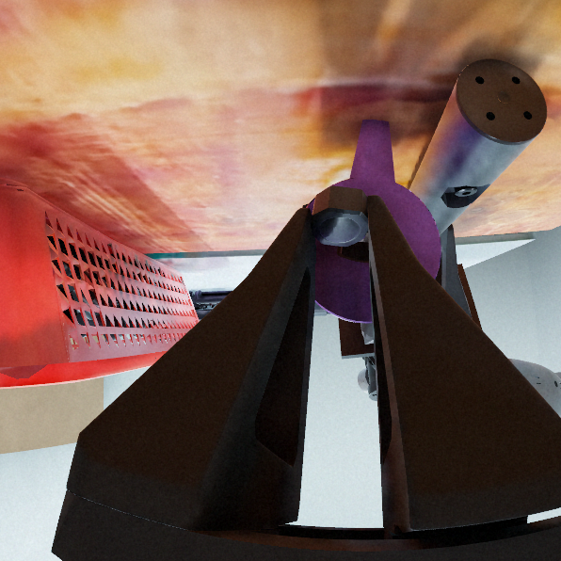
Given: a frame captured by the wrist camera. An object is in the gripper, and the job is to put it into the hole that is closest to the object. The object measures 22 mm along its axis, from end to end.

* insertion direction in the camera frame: [0.06, 0.26, 0.96]
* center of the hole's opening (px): (367, 246)

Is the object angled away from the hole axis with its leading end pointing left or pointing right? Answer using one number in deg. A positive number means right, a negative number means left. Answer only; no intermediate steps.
-7.8

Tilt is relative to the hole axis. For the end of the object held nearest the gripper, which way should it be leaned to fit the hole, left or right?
left

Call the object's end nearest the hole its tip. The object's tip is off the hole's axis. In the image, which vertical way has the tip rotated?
Down

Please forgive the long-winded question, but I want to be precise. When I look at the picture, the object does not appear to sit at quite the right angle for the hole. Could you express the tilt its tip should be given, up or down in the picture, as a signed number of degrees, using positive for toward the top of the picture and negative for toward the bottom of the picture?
+9.7°
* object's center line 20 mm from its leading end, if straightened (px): (333, 216)
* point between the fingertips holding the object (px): (340, 219)

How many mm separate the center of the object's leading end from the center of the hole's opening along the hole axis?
Hard to tell when looking along the axis: about 0 to 12 mm. A side view would settle it.
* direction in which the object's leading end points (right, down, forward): [-0.08, 0.42, 0.90]
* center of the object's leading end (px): (335, 235)
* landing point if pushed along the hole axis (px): (335, 238)

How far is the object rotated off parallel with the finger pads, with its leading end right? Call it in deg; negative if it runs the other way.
-11.6

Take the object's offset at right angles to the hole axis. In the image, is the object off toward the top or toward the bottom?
Top
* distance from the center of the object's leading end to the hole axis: 9.8 mm
